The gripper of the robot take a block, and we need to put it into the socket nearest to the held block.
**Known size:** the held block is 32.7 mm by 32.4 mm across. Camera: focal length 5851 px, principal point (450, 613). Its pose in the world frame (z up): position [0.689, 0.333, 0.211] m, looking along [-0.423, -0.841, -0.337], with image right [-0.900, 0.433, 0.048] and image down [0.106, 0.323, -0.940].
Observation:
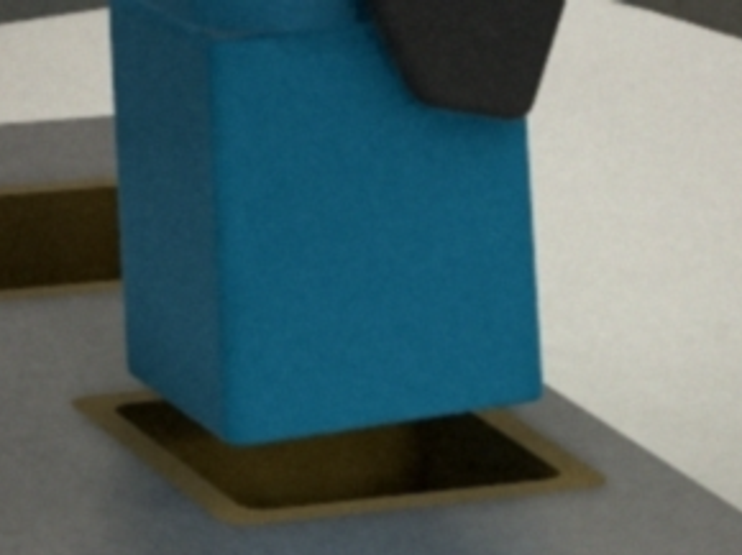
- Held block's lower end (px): (332, 385)
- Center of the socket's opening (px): (335, 440)
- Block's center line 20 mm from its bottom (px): (321, 184)
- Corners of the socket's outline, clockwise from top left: (107, 405), (417, 375), (569, 477), (247, 512)
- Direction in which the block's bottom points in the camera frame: [0.05, 0.95, 0.30]
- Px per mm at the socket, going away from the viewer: 3.2
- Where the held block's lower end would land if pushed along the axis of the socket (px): (330, 440)
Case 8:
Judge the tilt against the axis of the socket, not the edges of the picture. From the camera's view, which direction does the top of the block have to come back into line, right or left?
Right
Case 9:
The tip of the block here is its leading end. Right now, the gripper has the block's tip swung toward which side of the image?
Right
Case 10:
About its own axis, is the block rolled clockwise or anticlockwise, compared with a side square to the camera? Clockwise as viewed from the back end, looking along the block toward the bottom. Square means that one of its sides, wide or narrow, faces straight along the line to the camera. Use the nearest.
Anticlockwise
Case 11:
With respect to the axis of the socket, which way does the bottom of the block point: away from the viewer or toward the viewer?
Toward
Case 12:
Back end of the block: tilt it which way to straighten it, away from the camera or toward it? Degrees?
Toward the camera, 2°
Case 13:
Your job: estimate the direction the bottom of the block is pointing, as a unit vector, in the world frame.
[-0.07, 0.08, -0.99]
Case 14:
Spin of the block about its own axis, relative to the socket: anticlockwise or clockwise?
Clockwise
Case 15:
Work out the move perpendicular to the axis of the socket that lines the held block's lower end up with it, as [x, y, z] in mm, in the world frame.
[-0.5, 0.2, 0.0]
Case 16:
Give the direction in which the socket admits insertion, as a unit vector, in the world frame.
[0.00, 0.00, -1.00]
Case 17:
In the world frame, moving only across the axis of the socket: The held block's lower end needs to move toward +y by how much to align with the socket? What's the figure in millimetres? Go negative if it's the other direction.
0.2
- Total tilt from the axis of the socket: 6°
